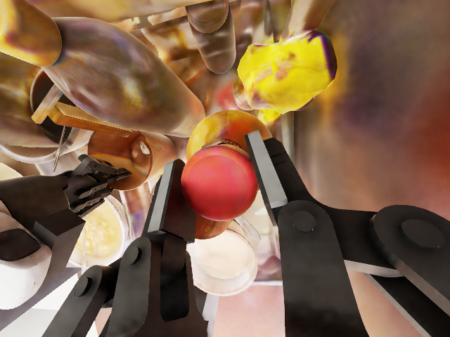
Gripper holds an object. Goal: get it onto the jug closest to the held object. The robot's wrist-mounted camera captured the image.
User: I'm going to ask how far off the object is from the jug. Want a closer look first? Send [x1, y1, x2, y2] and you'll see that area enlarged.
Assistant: [180, 120, 290, 230]
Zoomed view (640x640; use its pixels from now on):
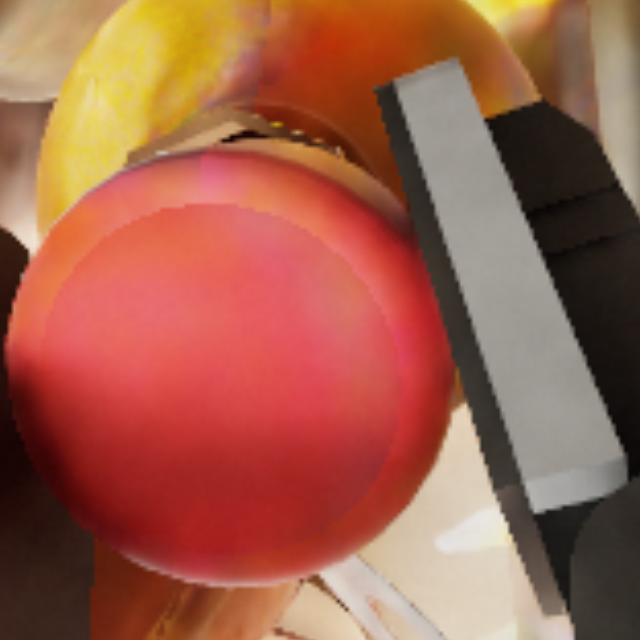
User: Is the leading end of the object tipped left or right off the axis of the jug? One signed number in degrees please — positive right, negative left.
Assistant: 2
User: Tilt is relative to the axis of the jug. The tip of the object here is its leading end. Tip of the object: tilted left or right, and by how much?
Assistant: Right by 2°
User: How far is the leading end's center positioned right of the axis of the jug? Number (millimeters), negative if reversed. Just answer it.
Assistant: 3.7
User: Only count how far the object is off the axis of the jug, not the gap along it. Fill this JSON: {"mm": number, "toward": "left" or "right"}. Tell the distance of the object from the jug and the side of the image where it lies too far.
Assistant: {"mm": 3.7, "toward": "right"}
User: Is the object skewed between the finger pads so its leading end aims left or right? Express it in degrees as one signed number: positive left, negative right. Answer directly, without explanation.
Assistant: 1
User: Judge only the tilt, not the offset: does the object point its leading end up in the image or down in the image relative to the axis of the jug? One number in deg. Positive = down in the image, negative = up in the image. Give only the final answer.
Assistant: -3
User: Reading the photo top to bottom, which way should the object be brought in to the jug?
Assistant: Toward the top
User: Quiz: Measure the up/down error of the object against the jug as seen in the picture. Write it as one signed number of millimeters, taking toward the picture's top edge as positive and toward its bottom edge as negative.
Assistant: -6.1 mm
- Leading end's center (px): (263,318)
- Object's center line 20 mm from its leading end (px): (222,378)
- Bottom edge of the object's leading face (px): (264,484)
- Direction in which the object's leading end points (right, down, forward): [0.16, -0.19, 0.97]
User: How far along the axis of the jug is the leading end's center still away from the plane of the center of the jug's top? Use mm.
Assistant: Hard to tell when looking along the axis: about 2 to 13 mm. A side view would settle it.
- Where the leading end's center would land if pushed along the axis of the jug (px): (267,310)
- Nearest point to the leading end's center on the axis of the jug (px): (226,258)
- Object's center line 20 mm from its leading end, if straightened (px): (231,367)
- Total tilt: 3°
